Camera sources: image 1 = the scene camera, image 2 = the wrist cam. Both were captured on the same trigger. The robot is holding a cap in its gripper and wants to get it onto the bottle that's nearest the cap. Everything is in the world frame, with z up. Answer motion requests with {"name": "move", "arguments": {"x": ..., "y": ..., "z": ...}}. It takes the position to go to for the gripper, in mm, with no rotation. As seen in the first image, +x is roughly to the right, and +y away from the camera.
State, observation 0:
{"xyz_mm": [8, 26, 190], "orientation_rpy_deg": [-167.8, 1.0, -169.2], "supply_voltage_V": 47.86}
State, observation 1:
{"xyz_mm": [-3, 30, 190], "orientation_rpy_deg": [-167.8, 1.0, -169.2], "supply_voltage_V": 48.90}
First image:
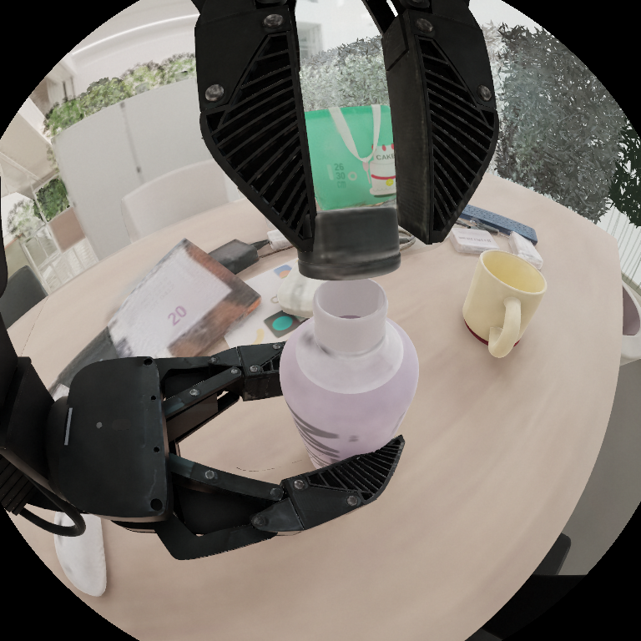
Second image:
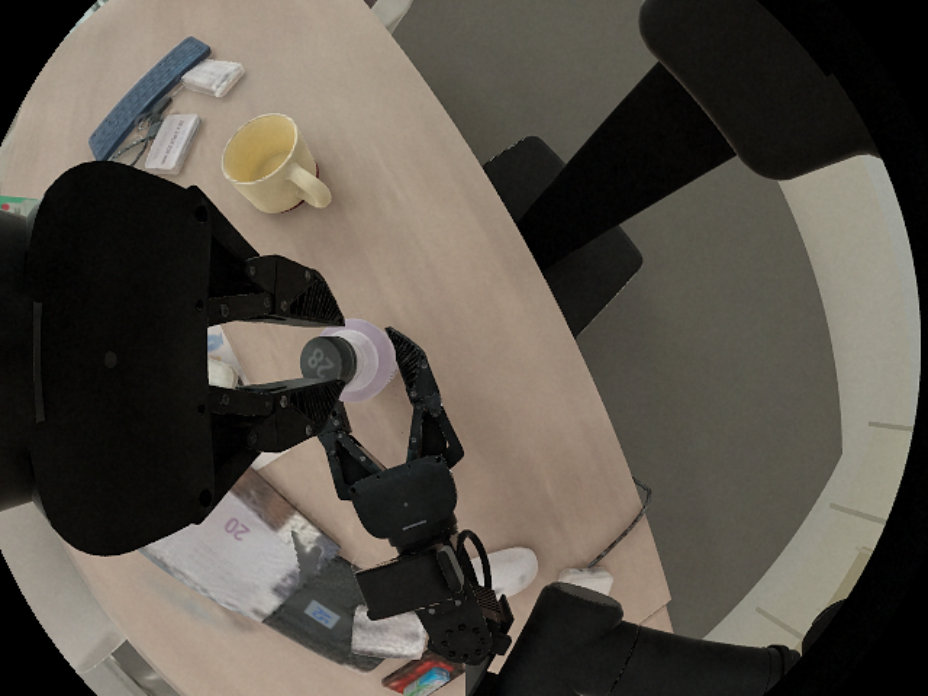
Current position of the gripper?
[-3, 30, 190]
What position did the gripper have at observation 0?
[8, 26, 190]
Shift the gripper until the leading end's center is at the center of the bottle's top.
{"name": "move", "arguments": {"x": -3, "y": 29, "z": 179}}
